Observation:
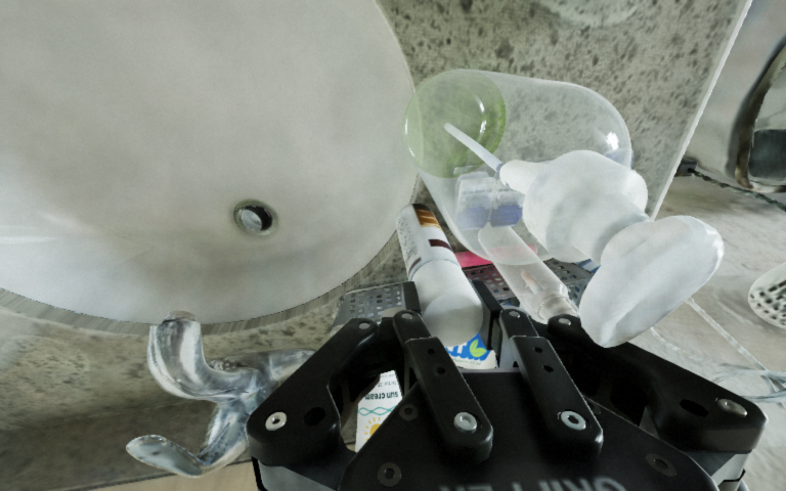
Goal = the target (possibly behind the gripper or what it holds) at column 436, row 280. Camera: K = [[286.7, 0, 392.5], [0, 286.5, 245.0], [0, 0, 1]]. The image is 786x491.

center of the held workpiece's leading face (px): [438, 285]
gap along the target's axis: 5 mm
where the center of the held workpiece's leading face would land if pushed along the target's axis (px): [436, 279]
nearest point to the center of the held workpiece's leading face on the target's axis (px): [438, 285]
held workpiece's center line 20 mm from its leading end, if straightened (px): [446, 308]
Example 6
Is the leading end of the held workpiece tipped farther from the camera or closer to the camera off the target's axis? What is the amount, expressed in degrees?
17° farther
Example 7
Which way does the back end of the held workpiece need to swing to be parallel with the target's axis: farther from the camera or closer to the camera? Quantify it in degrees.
17° farther
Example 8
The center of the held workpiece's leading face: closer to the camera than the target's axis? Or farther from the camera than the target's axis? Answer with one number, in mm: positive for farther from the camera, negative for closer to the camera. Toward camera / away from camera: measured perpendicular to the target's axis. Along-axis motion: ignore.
0
